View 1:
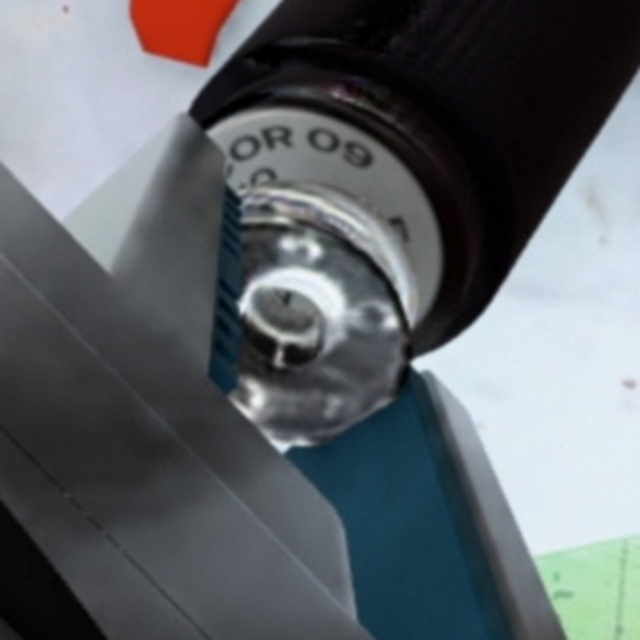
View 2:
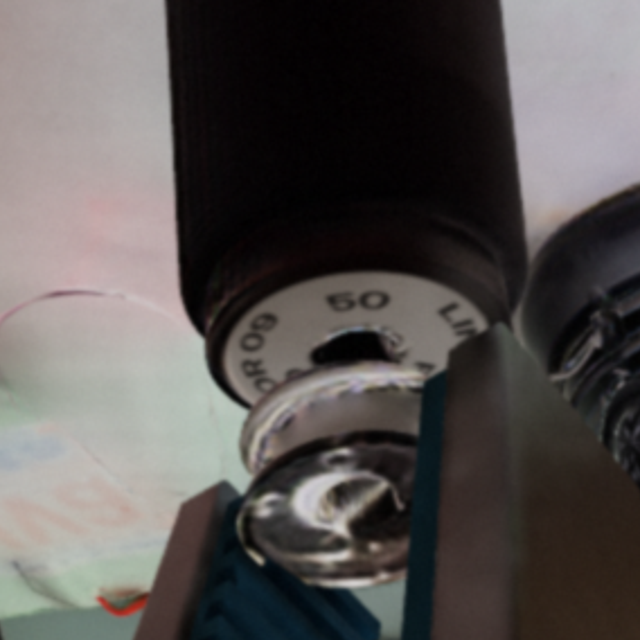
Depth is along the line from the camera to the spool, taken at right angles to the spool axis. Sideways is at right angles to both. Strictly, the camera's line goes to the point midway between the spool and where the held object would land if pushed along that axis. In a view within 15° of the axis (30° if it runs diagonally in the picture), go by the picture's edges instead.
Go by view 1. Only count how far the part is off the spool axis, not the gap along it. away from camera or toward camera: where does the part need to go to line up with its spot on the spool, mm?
away from camera, 3.4 mm

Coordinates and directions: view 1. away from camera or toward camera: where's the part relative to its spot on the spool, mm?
toward camera, 3.4 mm

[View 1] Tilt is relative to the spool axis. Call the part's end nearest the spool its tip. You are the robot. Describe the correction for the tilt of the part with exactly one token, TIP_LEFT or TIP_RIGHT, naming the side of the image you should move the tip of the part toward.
TIP_RIGHT

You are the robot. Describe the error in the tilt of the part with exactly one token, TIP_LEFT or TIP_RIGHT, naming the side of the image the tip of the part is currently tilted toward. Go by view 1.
TIP_LEFT

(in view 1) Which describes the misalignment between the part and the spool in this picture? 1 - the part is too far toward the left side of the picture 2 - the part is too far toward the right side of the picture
2

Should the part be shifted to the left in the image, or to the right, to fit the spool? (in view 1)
It should be shifted to the left.

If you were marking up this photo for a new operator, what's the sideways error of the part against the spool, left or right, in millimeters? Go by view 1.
Right, 1.9 mm
